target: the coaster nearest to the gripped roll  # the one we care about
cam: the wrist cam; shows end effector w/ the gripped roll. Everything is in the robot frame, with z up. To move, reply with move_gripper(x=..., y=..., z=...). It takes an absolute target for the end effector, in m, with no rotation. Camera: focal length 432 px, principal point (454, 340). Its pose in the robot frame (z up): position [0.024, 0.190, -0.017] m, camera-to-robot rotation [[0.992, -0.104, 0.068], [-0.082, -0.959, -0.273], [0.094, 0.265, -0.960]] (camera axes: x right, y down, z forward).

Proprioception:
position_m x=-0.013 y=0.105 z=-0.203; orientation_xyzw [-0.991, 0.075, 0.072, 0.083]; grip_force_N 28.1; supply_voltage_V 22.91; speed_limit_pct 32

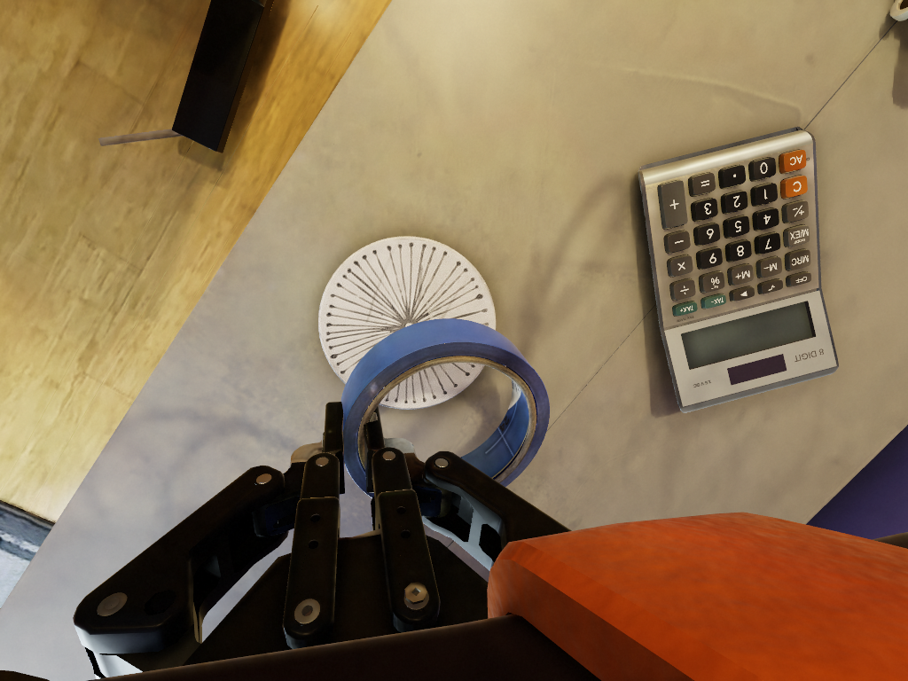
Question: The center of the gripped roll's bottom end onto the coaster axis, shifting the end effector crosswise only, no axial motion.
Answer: move_gripper(x=-0.025, y=0.133, z=-0.203)
